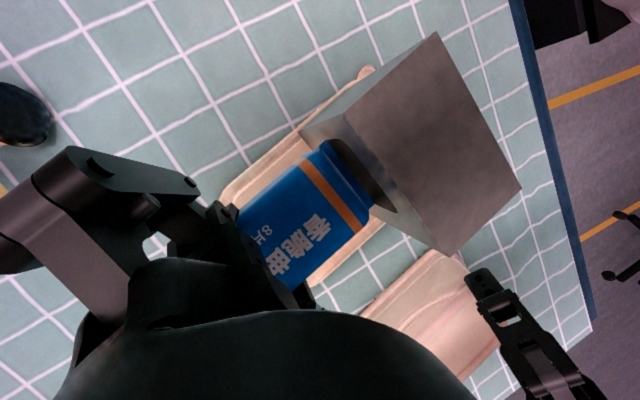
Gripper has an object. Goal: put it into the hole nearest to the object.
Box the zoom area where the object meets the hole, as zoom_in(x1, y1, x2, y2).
zoom_in(240, 70, 460, 290)
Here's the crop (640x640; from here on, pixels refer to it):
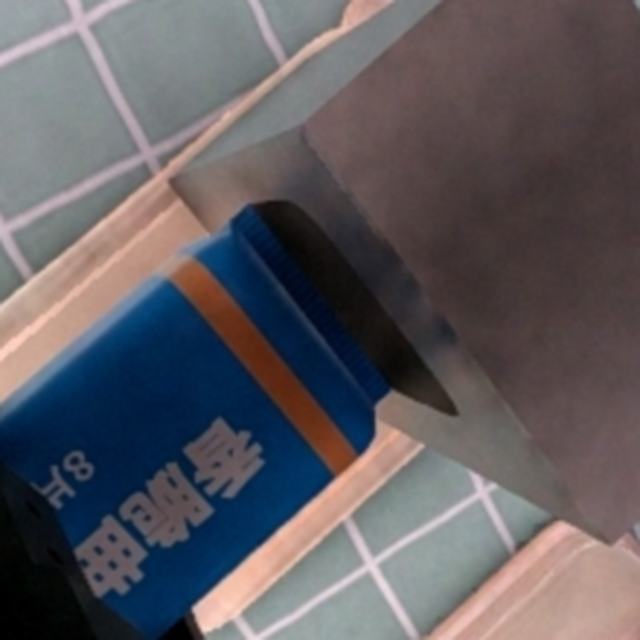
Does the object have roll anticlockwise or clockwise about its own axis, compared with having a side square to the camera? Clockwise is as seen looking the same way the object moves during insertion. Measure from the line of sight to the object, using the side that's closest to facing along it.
clockwise
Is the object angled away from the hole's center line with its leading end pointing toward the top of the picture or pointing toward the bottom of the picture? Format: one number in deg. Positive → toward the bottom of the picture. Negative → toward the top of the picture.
0.9
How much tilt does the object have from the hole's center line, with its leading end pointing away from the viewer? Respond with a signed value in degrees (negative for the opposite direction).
0.4
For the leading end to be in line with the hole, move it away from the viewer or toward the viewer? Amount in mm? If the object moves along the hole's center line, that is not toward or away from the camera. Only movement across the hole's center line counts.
Unclear from this view: probably between 1.0 mm toward and 11.0 mm away. I'd look again from closer, or from another side.
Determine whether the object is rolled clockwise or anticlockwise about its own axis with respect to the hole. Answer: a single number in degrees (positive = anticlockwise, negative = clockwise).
0.9
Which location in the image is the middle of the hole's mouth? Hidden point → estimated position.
(349, 308)
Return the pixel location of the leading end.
(323, 301)
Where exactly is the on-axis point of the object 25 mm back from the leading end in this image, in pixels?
(233, 379)
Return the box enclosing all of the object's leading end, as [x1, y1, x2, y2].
[254, 211, 387, 383]
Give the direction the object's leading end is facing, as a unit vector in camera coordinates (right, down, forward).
[0.75, -0.66, 0.07]
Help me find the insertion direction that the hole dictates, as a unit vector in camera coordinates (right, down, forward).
[0.74, -0.67, 0.06]
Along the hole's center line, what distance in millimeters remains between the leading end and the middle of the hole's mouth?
3.2 mm
